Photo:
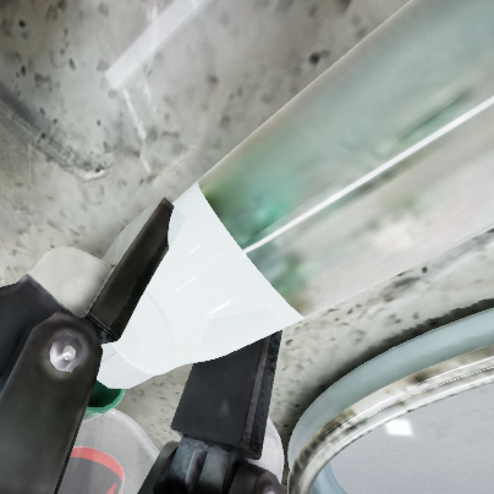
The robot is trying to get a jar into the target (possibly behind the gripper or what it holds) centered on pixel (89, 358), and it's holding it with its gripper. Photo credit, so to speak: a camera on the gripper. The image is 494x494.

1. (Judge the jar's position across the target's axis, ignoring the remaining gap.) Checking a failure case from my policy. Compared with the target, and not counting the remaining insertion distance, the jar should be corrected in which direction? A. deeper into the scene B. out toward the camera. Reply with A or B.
A
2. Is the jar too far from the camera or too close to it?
Too close to the camera, by 3.7 mm.
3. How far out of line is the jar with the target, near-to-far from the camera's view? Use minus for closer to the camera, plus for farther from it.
-3.7 mm
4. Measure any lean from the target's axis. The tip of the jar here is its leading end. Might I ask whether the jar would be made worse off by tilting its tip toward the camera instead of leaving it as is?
No
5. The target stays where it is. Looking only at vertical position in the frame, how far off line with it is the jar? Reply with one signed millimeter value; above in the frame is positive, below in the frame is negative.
+1.8 mm
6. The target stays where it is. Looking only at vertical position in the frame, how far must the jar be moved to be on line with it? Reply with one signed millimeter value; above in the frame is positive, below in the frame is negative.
-1.8 mm
